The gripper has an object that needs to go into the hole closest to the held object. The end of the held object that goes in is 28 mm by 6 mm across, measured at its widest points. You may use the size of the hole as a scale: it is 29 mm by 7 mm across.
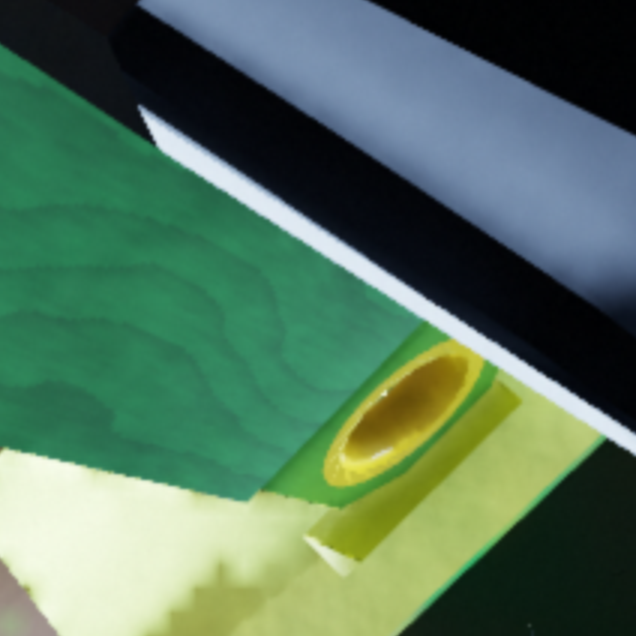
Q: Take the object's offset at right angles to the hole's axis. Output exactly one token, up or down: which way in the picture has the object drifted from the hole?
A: up
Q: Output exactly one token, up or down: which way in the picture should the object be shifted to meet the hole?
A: down
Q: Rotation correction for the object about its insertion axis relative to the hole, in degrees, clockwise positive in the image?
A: -2
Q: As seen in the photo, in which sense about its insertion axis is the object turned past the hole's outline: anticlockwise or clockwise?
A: clockwise
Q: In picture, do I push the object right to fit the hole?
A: No
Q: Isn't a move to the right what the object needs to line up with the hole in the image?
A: No
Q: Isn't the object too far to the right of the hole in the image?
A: Yes
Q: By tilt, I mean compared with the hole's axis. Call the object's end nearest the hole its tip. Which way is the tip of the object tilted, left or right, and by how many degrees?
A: Right, 3 degrees
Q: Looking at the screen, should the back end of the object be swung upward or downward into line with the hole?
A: upward
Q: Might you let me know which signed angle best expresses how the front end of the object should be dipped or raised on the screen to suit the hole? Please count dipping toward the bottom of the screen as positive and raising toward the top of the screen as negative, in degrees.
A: +4°
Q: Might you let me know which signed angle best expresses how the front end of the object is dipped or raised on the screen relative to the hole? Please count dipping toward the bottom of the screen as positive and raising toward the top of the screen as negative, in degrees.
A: -4°
